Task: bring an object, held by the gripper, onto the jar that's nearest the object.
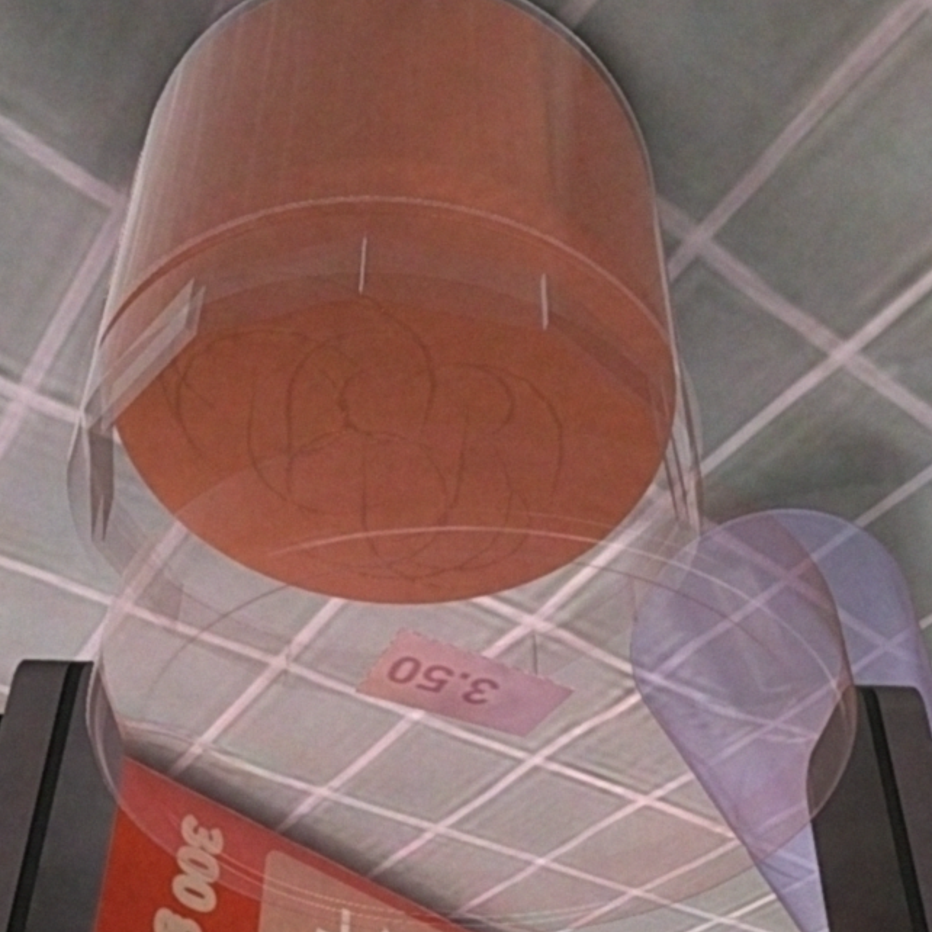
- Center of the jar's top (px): (393, 536)
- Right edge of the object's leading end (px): (828, 707)
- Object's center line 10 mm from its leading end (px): (476, 773)
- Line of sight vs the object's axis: 54 deg
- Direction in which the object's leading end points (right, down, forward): [-0.02, -0.80, 0.59]
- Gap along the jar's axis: 25.2 mm
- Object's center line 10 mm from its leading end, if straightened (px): (477, 774)
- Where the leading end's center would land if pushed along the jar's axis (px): (474, 536)
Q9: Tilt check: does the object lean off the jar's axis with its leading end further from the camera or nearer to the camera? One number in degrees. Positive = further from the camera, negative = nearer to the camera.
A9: 2
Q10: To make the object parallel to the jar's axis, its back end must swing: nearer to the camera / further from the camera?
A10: Further
